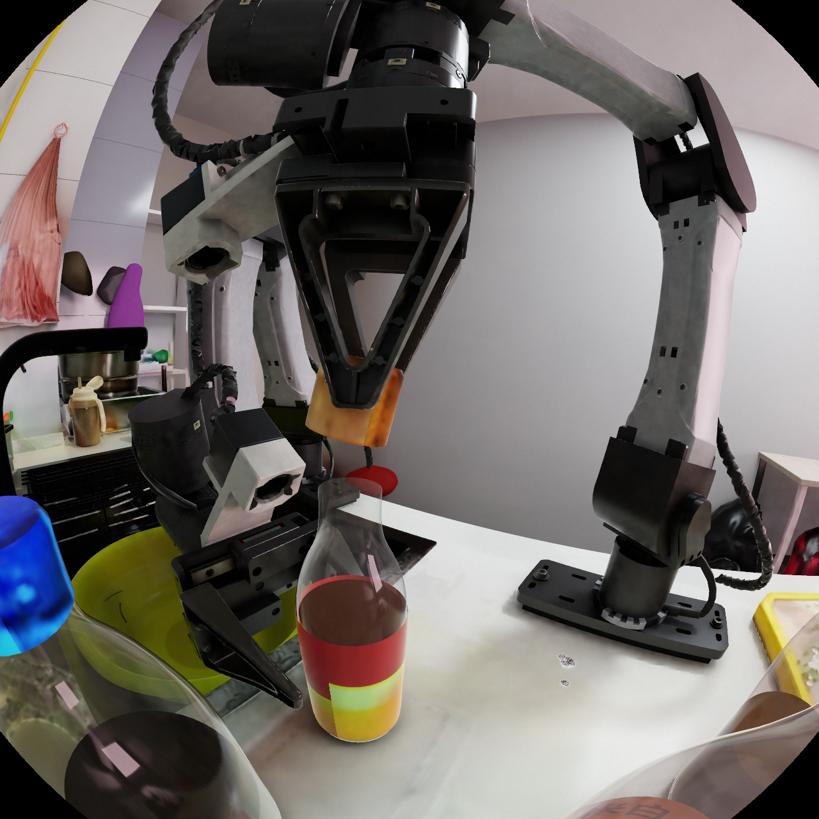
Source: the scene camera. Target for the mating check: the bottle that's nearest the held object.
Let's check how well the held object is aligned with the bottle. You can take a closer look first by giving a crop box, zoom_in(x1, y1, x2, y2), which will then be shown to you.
zoom_in(270, 380, 430, 540)
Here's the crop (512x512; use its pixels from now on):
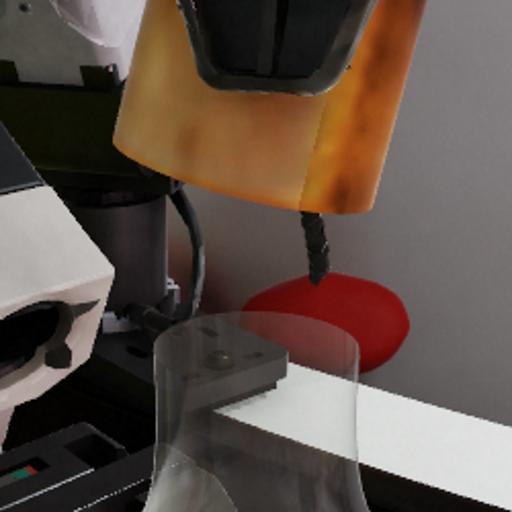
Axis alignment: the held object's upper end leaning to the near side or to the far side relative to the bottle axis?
far side
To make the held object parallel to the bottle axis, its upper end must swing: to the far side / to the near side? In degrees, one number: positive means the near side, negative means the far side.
2.7
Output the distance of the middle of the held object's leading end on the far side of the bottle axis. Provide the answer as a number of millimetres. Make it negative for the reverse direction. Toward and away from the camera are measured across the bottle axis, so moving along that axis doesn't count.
-2
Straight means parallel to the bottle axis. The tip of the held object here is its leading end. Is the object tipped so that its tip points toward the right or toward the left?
Its tip points toward the left.
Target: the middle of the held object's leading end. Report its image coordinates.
[242, 170]
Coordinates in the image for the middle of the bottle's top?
[256, 347]
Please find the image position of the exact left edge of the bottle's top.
[152, 345]
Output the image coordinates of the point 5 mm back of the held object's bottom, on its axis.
[253, 130]
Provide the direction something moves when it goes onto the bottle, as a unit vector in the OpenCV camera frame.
[-0.05, 0.99, 0.16]
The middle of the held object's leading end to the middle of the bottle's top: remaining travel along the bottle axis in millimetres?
23 mm
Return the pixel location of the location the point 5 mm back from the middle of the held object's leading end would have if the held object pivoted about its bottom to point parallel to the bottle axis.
[243, 129]
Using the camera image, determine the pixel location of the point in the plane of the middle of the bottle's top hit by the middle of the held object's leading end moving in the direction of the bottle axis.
[242, 352]
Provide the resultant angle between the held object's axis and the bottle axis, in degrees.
13.4°
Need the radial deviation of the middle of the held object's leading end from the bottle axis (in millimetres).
2 mm
